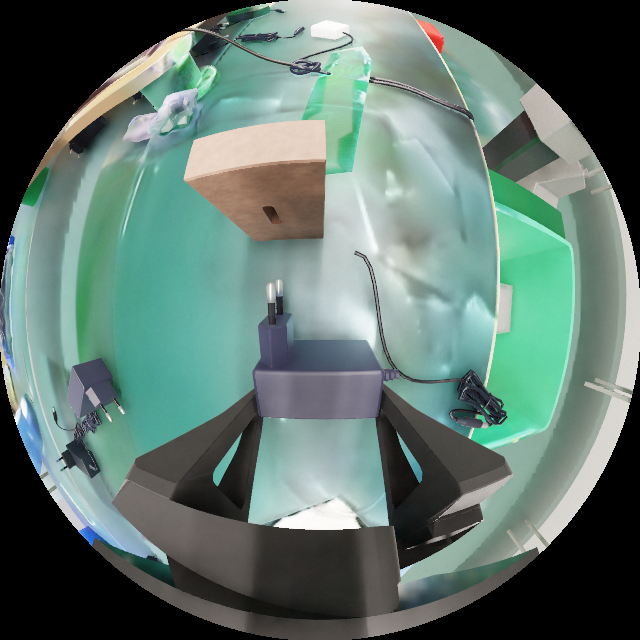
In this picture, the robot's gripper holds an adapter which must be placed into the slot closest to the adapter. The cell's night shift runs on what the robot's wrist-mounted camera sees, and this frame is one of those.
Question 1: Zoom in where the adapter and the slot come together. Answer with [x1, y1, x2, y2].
[80, 120, 400, 440]
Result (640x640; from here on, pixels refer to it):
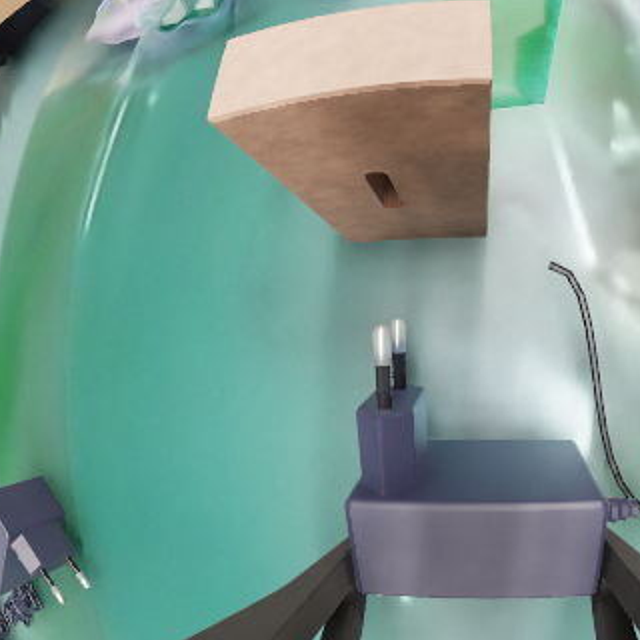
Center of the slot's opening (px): (385,192)
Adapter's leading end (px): (390,321)
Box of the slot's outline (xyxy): [364, 172, 403, 208]
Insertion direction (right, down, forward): [-0.01, -1.00, -0.08]
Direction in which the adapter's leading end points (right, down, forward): [0.00, -0.97, -0.26]
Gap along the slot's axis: 3.14 cm
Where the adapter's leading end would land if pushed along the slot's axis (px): (392,198)
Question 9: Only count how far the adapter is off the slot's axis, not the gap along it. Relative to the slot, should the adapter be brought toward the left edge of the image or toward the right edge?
It should be brought toward the left edge.
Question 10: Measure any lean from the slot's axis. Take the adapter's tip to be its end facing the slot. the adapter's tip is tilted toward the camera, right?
yes
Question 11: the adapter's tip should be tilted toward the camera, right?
no
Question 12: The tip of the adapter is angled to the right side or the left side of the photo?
It is angled to the left side.
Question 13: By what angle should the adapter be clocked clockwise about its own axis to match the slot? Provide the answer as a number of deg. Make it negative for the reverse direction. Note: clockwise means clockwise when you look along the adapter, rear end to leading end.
0.3
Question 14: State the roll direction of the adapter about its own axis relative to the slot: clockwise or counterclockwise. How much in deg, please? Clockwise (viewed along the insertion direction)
0.3° counterclockwise
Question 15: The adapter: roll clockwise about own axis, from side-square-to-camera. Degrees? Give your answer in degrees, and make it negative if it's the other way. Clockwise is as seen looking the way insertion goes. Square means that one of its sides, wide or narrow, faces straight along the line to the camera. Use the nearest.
-12.4
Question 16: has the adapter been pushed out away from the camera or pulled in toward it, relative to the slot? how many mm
pushed out away from the camera, 4.5 mm
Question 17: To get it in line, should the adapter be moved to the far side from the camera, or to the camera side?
To the camera side, 4.5 mm.
